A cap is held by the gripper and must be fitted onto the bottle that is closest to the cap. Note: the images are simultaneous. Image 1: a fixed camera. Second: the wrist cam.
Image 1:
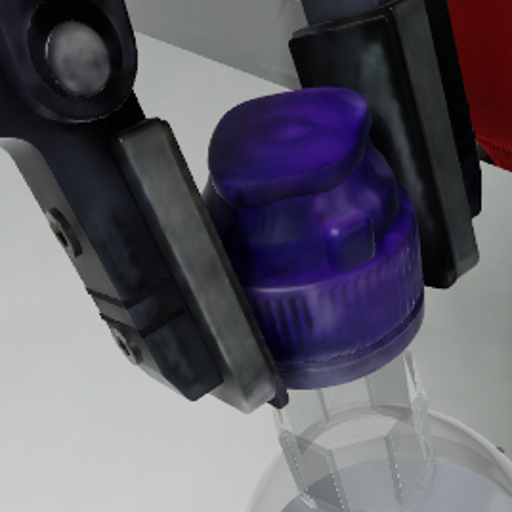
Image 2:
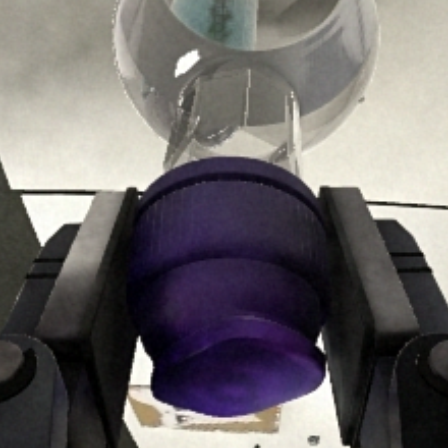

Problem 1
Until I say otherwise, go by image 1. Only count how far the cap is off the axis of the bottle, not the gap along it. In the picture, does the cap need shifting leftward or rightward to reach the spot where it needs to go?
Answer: It needs shifting rightward.
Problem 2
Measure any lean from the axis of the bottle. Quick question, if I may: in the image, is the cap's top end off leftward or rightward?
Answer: It is off 3° rightward.
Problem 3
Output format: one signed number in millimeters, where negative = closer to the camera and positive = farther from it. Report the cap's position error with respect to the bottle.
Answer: 2.3
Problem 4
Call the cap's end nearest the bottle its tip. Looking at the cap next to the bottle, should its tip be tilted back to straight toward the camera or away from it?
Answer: Its tip should be tilted back away from the camera.
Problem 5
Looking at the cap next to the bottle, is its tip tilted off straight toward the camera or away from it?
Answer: Its tip is tilted off toward the camera.
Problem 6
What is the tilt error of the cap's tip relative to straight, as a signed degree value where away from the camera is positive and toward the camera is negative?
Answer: -2°
